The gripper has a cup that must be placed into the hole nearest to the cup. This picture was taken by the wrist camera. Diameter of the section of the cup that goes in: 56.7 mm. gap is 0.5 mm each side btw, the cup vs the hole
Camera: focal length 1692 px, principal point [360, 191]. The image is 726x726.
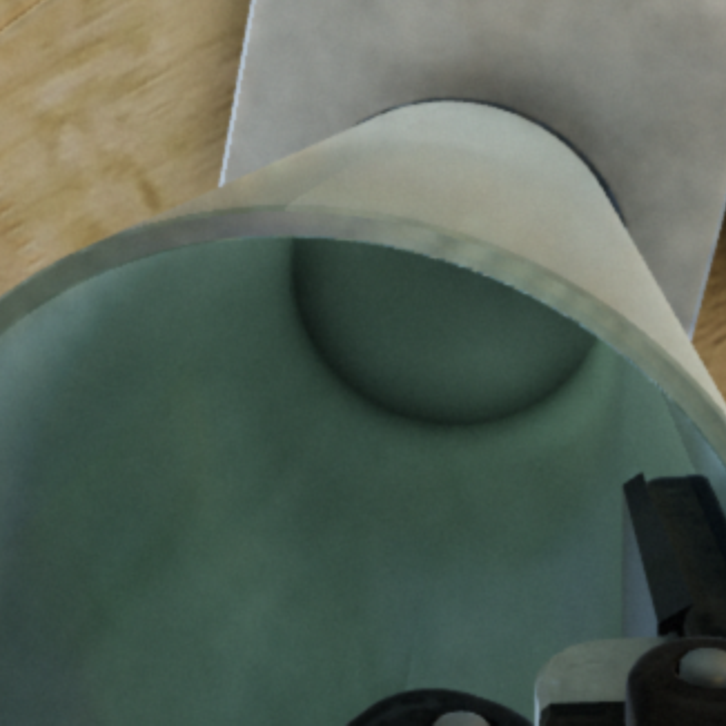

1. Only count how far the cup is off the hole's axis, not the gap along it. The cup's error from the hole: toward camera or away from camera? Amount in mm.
Toward camera, 3 mm.

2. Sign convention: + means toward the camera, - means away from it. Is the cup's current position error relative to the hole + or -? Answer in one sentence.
The error is +.

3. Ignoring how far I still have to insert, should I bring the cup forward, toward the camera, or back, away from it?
I should bring it back.
